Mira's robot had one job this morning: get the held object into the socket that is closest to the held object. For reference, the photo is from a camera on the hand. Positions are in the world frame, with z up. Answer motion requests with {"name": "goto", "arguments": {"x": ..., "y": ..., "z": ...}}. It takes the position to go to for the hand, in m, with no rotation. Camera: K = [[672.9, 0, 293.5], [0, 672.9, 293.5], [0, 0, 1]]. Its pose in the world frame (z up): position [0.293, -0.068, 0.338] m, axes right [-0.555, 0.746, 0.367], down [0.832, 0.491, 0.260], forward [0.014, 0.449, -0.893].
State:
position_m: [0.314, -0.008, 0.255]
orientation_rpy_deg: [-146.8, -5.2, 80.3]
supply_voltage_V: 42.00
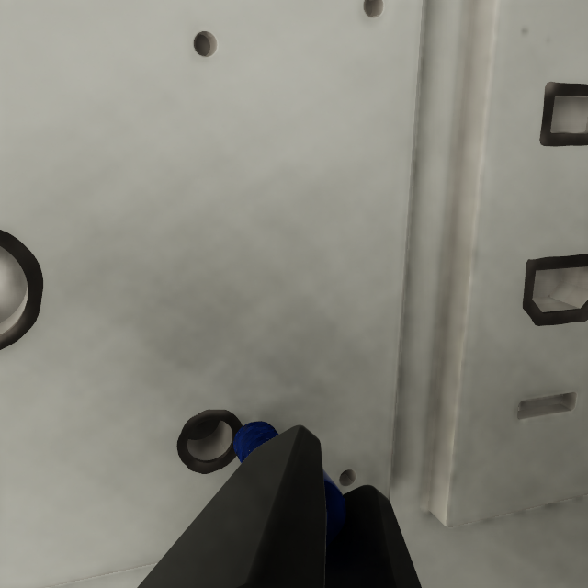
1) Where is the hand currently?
[0.314, -0.008, 0.255]

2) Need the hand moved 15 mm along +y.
{"name": "goto", "arguments": {"x": 0.314, "y": 0.007, "z": 0.255}}

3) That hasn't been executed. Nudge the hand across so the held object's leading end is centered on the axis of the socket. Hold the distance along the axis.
{"name": "goto", "arguments": {"x": 0.319, "y": -0.013, "z": 0.255}}

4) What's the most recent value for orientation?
[-146.8, -5.2, 80.3]
